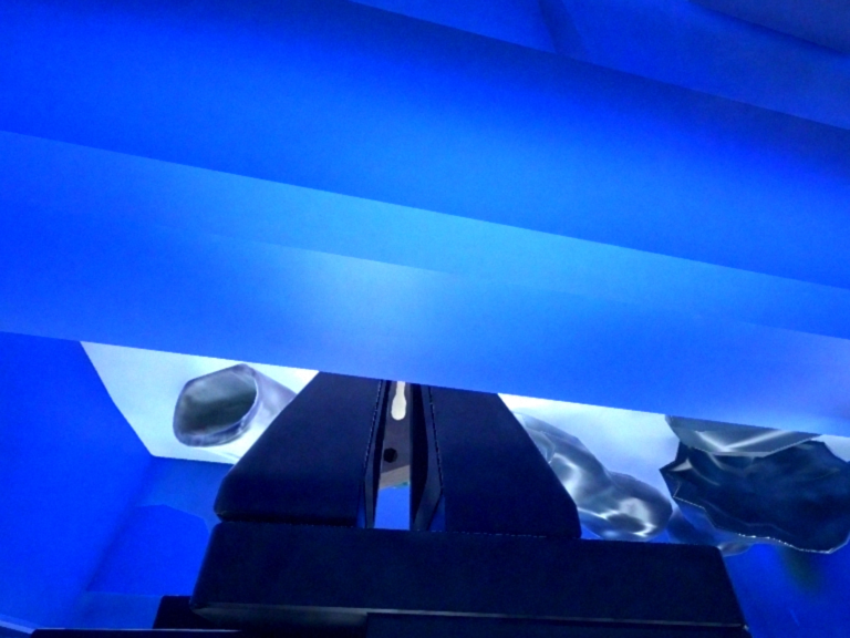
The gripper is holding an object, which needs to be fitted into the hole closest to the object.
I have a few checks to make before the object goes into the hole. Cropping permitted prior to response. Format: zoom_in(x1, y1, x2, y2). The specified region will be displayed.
zoom_in(320, 370, 450, 500)
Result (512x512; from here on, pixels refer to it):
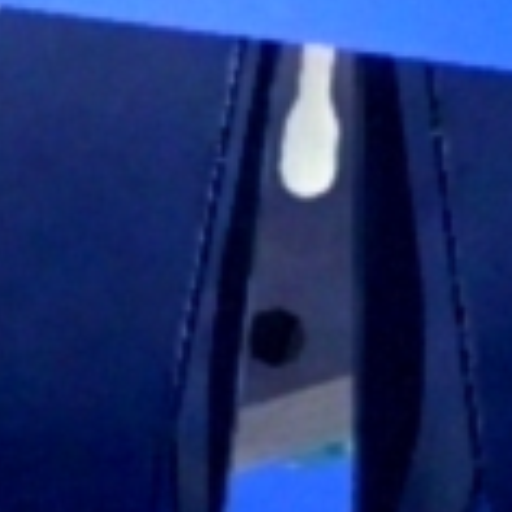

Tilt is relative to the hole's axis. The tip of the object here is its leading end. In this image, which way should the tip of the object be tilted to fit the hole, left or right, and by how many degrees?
Left, 7 degrees

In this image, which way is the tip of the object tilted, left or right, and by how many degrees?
Right, 7 degrees

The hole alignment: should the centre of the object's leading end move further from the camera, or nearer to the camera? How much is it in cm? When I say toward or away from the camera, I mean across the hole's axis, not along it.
0.74 cm nearer

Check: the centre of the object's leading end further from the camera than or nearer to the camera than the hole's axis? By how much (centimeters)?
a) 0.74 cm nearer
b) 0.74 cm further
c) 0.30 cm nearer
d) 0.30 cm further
b
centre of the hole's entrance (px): (276, 336)
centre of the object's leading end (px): (306, 188)
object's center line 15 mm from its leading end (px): (313, 99)
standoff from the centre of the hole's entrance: 1.54 cm
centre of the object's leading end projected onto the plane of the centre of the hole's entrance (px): (282, 260)
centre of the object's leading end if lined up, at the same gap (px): (300, 267)
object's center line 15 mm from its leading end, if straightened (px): (333, 106)
